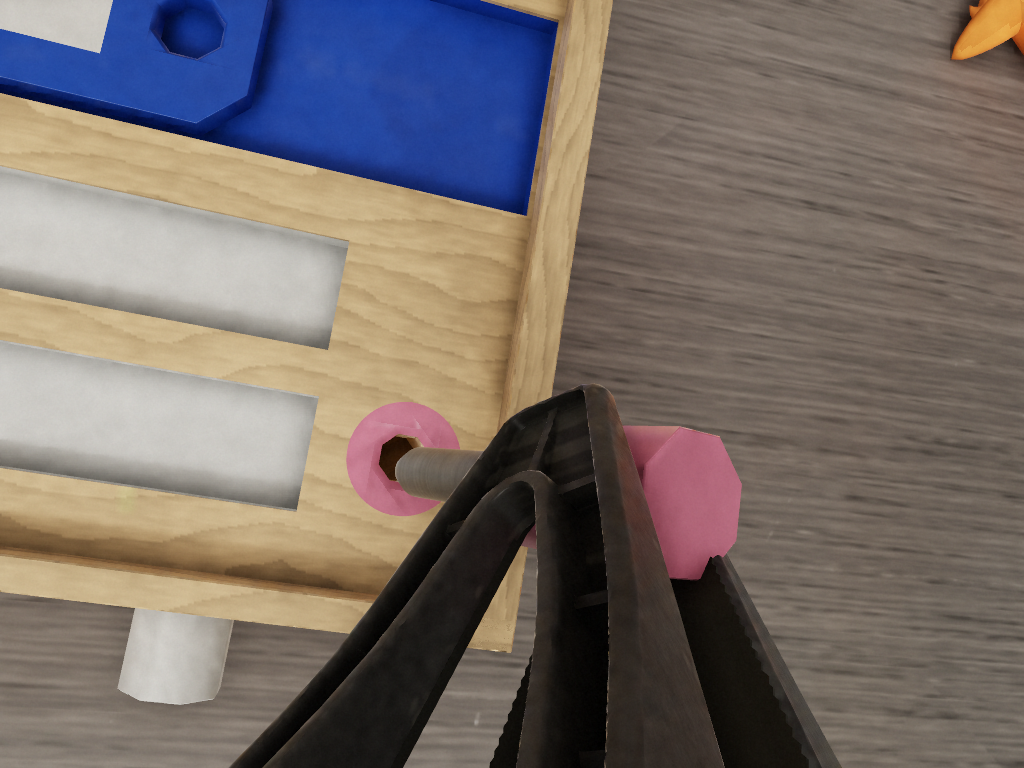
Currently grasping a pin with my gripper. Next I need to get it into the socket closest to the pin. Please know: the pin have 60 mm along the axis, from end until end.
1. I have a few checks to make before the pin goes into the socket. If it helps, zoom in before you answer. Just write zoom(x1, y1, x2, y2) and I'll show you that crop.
zoom(340, 380, 490, 530)
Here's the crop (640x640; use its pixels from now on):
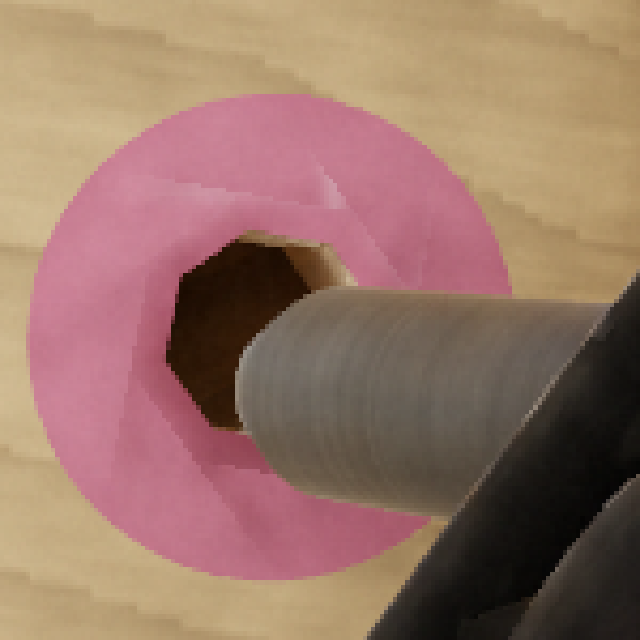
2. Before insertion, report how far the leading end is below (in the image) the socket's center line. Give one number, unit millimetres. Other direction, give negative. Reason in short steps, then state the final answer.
Leading end at (291, 386), socket at (275, 335)
Gap along the axis ≈ 22.9 mm
Pushed straight in, it lands at (250, 378)
Its miss has a component of 43.1 px toward the bottom of the picture
Scale that way ≈ 22.25 px/mm
Offset = 43.1 / 22.25 = 1.9 mm
Answer: 1.9
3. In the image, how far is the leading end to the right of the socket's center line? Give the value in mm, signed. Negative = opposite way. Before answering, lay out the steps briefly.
Leading end at (291, 386), socket at (275, 335)
Gap along the axis ≈ 22.9 mm
Pushed straight in, it lands at (250, 378)
Its miss has a component of 24.4 px to the left
Scale that way ≈ 22.3 px/mm
Offset = 24.4 / 22.3 = 1.1 mm
Answer: -1.1
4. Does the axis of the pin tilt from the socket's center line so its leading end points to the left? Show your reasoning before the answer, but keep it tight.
Leading end at (291, 386)
10 mm back along its center line: (425, 402)
If it were straight, that would be at (314, 391)
The difference has a component of 113.8 px to the right
At about 28.04 px/mm, that's 113.8 / 28.04 = 4.1 mm
Its rear end leans asin(4.1 / 10) = 24° that way, so its leading end points to the left
Answer: Yes
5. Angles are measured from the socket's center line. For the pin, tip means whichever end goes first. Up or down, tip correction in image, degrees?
Down 3°
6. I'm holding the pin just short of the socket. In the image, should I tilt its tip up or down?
Down
